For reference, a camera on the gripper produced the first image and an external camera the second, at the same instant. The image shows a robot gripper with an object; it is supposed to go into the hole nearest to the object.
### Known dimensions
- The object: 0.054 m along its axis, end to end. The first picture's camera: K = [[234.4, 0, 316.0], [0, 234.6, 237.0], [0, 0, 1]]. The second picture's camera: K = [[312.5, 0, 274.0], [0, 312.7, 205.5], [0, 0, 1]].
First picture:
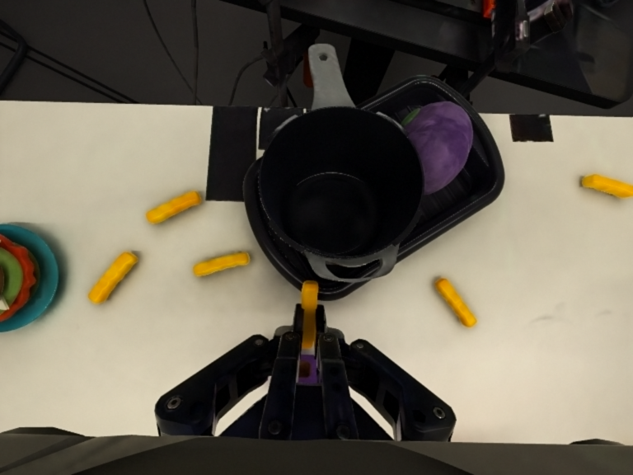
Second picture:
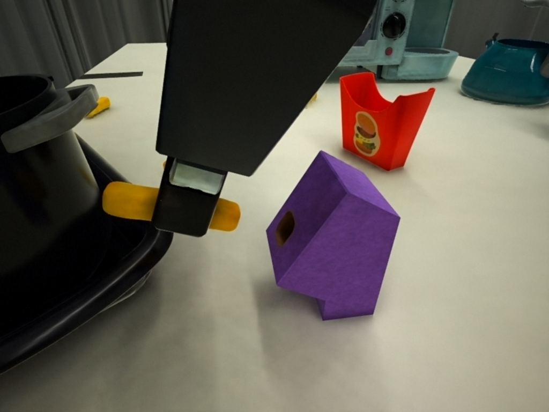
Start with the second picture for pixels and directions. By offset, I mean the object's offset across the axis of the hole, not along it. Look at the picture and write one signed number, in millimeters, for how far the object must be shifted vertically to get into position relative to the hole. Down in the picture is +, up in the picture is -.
-2.9 mm
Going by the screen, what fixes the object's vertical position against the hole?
Bring it higher
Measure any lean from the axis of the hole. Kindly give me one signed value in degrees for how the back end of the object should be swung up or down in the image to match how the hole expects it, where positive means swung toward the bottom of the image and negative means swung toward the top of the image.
-12°
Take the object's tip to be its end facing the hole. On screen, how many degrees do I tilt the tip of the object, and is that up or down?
12°, down
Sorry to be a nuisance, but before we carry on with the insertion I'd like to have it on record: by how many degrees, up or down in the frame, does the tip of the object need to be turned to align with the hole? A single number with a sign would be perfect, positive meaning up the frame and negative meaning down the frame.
-12°
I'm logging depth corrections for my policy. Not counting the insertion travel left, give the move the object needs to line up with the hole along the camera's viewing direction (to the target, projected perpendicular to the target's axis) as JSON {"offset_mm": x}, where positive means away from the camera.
{"offset_mm": -4.1}
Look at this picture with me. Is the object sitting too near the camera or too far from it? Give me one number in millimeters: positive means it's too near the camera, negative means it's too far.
-4.1 mm
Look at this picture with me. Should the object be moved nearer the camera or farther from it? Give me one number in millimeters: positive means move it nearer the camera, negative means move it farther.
+4.1 mm
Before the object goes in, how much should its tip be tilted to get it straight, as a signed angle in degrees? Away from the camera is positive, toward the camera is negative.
+8°
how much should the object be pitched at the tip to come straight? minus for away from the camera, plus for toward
-8°
